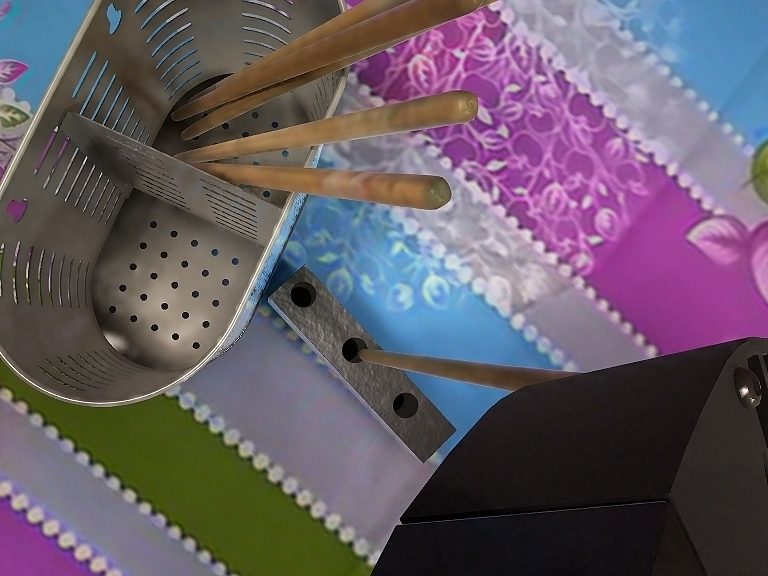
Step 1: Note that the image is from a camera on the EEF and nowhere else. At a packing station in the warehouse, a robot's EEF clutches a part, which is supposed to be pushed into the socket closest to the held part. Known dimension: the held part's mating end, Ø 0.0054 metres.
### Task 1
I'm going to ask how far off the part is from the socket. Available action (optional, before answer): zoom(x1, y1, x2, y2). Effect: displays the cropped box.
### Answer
zoom(310, 300, 410, 400)
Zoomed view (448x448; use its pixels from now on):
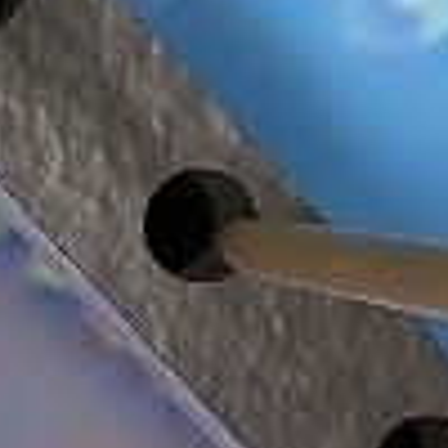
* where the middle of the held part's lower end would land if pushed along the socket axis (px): [231, 242]
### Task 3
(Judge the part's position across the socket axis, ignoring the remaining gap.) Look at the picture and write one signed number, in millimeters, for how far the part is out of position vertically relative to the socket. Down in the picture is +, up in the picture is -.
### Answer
+2 mm
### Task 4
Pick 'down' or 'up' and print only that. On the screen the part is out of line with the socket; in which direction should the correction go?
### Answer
up
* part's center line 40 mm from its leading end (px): [377, 264]
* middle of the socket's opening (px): [201, 225]
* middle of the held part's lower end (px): [234, 243]
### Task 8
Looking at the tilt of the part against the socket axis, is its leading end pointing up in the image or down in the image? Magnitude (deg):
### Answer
up, 1.3 deg
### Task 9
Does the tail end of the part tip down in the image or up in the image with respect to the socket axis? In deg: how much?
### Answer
down, 1.3 deg
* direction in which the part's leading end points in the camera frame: [-0.31, 0.04, 0.95]
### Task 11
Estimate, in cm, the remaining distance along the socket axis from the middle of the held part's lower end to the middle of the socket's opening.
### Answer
Can't tell exactly when looking along the axis: roughly 0 to 0.9 cm. A side view would settle it.
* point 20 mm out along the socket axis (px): [228, 229]
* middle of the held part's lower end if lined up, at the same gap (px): [204, 225]
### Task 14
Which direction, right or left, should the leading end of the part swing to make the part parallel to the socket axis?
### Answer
right
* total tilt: 9.3 deg
